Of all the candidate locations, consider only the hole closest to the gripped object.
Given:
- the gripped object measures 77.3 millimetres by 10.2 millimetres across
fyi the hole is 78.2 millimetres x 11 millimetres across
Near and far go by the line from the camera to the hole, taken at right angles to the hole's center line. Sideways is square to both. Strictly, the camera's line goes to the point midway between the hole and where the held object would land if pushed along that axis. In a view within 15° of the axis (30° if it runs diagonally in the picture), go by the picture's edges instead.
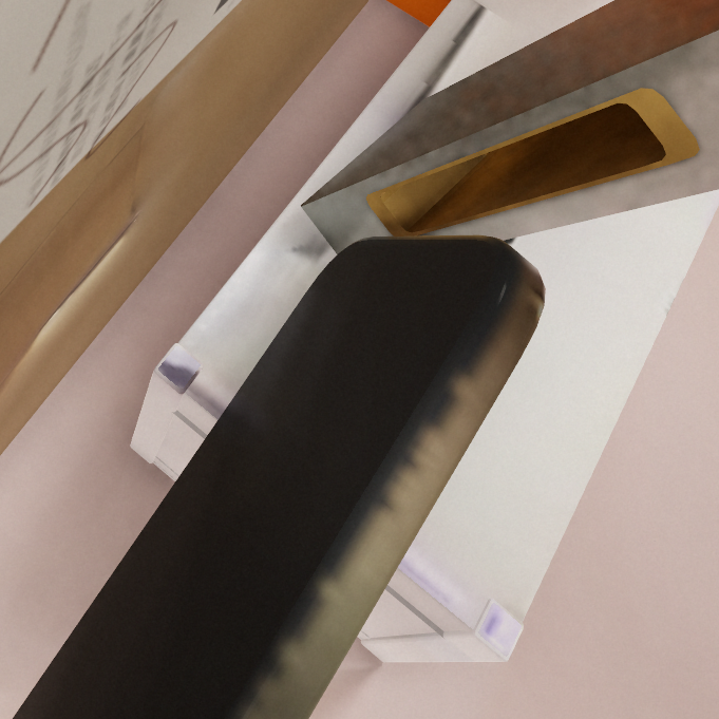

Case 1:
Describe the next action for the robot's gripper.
Tilt the gripped object's rear end 11 degrees toward the top of the picture and 13 degrees nearer to the camera, pivoting on its leading end. Turn it 2 degrees anticlockwise, as seen from its rear end. Move the gripped object 1.4 mm toward the top of the picture and 14.5 mm nearer to the camera. Then push it straight in.
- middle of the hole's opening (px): (495,180)
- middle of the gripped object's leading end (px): (438,247)
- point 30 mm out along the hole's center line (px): (393,281)
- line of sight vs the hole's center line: 55 degrees
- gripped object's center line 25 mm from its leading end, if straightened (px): (353,331)
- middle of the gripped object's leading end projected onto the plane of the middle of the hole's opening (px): (471,214)
